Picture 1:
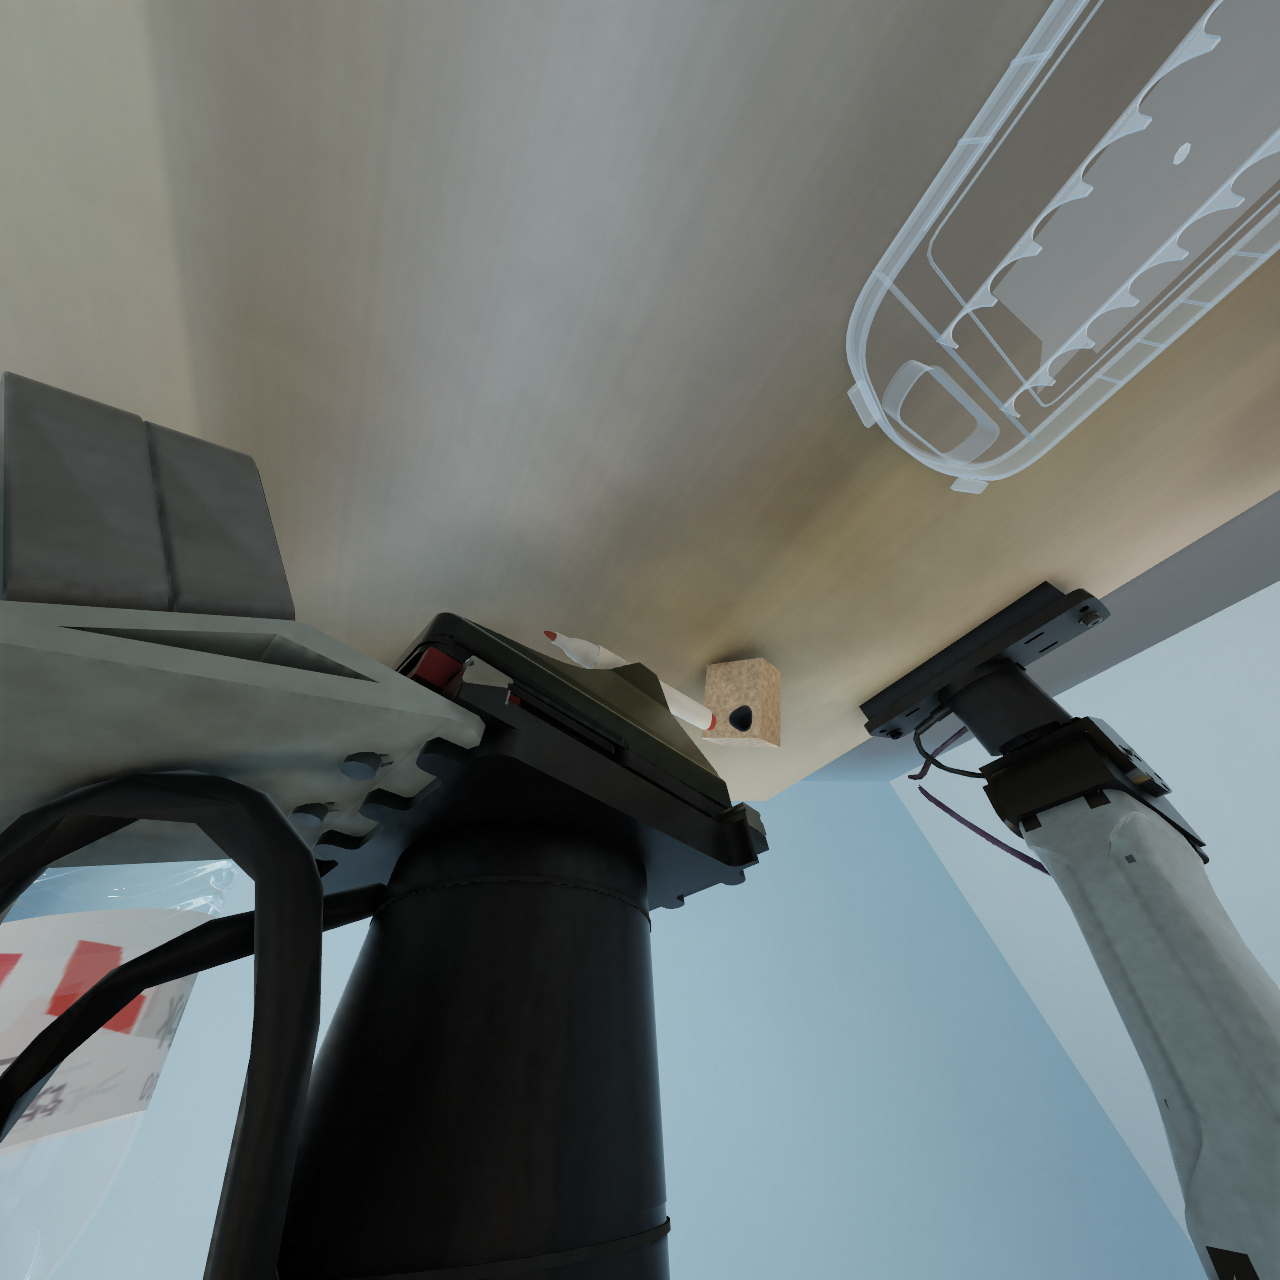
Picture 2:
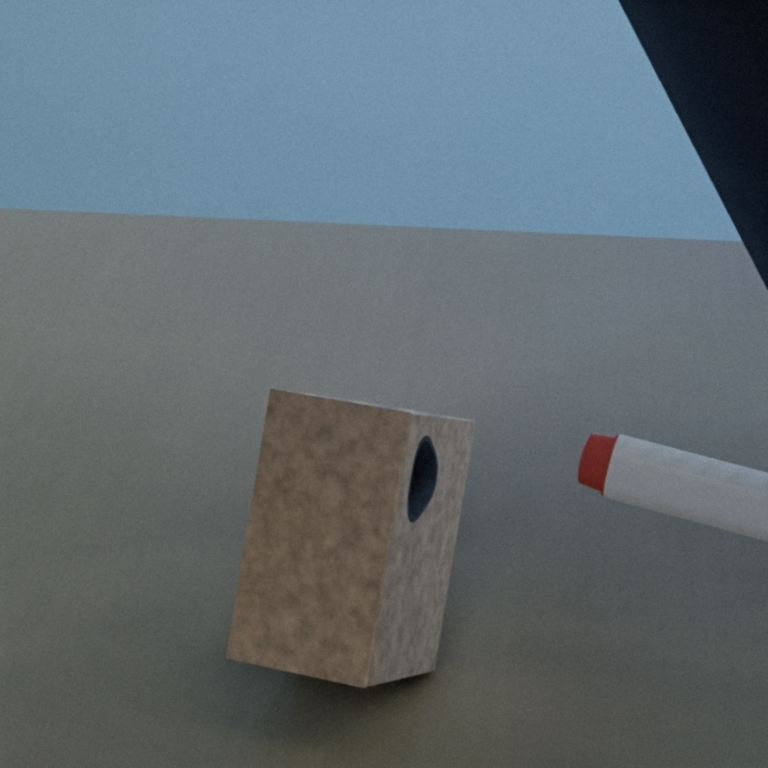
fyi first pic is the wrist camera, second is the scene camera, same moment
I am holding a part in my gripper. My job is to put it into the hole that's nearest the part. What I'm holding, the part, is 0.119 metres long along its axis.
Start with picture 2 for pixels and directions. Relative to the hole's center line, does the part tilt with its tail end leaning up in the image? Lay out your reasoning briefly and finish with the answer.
Leading end at [583, 457]
30 mm back along its center line: [735, 498]
If it were straight, that would be at [737, 484]
The difference has a component of 14.1 px down in the image
At about 5.3 px/mm, that's 14.1 / 5.3 = 2.7 mm
Its tail end leans asin(2.7 / 30) = 5° that way, so its leading end points up in the image
=> No
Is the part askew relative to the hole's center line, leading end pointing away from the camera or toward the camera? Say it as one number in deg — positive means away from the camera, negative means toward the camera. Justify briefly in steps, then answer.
If it were straight, the part would be seen about 76° from end-on
It's seen about 79° from end-on
Its tail end leans 79 - 76 = 3° away from the camera, so its leading end points toward the camera
=> -3
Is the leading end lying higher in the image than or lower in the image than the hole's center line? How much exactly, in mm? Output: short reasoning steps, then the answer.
Leading end at [583, 457], hole at [422, 479]
Gap along the axis ≈ 30.3 mm
Pushed straight in, it lands at [436, 432]
Its miss has a component of 48.7 px up in the image
Scale that way ≈ 5.09 px/mm
Offset = 48.7 / 5.09 = 9.6 mm
=> Higher, 9.6 mm
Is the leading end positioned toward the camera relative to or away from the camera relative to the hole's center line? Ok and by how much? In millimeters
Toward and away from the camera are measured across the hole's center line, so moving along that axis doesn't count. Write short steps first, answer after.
Picture 2: leading end at [583, 457], hole at [422, 479]
Picture 1: leading end at [709, 722], hole at [741, 718]
Let g be the gap along the axis, d the offset away from picture 2's camera, and s the offset downward in picture 2
s ≈ -9.6 mm
In picture 2 it looks 29.8 mm out along the axis: 0.95 g + 0.31 d = 29.8
In picture 1 it looks 15.1 mm out along the axis: 0.52 g + 0.79 d + 0.33 s = 15.1
Solving: g = 30.3 mm, d = 3.2 mm
=> Away, 3.2 mm
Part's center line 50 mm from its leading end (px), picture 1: [654, 692]
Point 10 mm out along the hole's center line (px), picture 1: [733, 714]
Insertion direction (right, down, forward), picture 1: [0.66, 0.36, 0.66]
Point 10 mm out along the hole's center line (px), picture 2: [470, 487]
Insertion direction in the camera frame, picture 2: [-0.93, -0.16, 0.33]
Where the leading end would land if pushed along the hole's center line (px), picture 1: [735, 733]
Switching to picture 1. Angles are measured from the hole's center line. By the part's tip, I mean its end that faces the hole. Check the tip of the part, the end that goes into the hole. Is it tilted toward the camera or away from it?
Toward the camera
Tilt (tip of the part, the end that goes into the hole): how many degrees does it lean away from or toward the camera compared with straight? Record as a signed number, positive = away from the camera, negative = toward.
-4°
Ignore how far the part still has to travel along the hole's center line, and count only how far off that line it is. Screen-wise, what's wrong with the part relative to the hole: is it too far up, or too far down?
It's too far down on the screen.
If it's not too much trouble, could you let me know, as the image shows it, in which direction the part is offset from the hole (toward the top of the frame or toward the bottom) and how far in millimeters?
Toward the bottom of the frame, 10.1 mm
